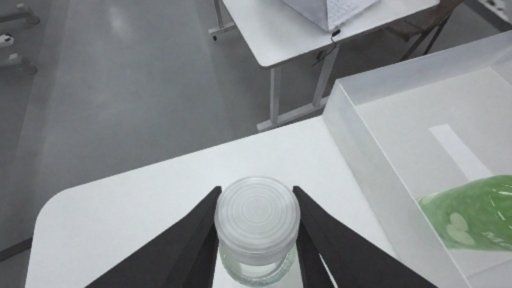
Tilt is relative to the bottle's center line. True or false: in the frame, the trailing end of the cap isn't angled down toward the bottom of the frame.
True
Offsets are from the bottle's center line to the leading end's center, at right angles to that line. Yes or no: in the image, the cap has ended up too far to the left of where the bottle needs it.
No
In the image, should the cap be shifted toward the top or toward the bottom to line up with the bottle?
Toward the bottom
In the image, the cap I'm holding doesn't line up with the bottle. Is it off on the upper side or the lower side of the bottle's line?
upper
